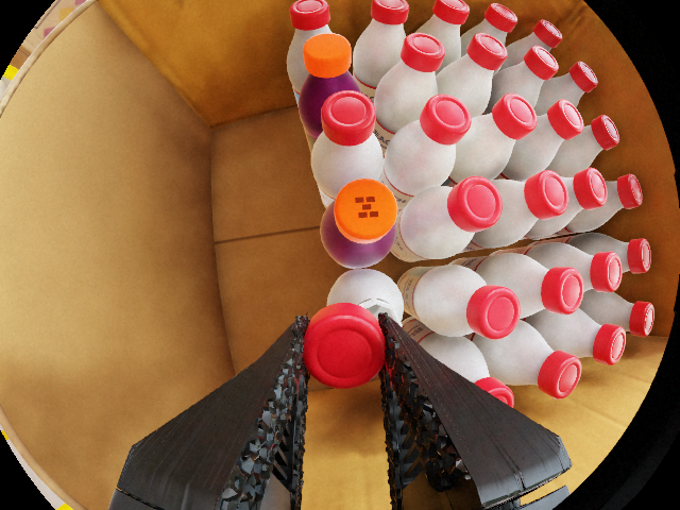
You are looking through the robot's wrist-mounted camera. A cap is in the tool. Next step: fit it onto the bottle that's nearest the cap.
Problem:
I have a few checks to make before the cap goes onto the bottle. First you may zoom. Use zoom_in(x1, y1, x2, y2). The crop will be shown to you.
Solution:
zoom_in(290, 220, 470, 400)
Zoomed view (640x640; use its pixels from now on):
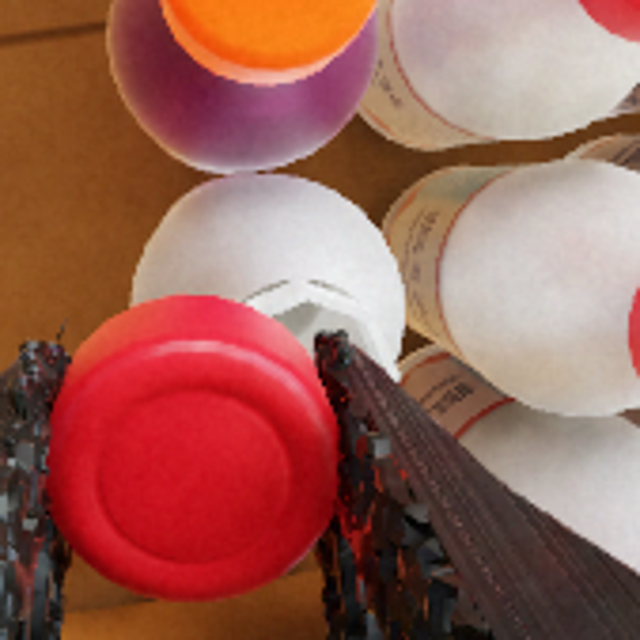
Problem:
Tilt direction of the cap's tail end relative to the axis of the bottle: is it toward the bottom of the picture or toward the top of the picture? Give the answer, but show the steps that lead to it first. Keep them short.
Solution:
Leading end at (191, 426)
10 mm back along its center line: (192, 464)
If it were straight, that would be at (191, 453)
The difference has a component of 11.0 px toward the bottom of the picture
At about 9.76 px/mm, that's 11.0 / 9.76 = 1.1 mm
Its tail end leans asin(1.1 / 10) = 6° that way, so its leading end points toward the top of the picture
Answer: Down
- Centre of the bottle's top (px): (308, 380)
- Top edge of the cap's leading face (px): (191, 293)
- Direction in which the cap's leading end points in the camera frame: [0.00, -0.06, 1.00]
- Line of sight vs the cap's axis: 22°
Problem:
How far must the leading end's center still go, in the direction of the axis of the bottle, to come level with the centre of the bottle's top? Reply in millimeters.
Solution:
Can't tell exactly from nearly end-on: about 13 to 26 mm. A side view would settle it.
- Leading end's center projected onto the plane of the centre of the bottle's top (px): (191, 383)
